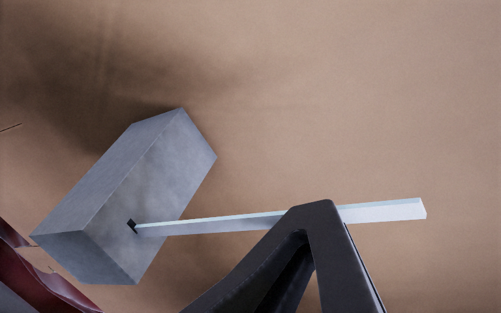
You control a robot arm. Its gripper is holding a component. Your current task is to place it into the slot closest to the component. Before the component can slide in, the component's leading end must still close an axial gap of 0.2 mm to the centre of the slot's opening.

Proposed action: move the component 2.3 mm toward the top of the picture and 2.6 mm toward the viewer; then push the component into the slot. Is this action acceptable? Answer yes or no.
No. Turn the component 3.0° anticlockwise, as seen from its tail end. Then make that move, and slide it straight in.
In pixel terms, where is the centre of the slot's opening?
[133, 226]
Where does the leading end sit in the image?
[139, 231]
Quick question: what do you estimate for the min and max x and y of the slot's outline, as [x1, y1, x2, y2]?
[126, 218, 140, 234]
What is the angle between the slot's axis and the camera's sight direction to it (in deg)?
37.8
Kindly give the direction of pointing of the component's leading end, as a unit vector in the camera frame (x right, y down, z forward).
[-0.79, 0.16, 0.59]
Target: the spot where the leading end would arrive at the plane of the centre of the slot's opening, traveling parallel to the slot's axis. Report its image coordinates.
[138, 231]
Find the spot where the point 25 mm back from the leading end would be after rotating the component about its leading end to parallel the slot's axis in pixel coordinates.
[178, 227]
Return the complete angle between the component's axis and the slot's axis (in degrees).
1.0
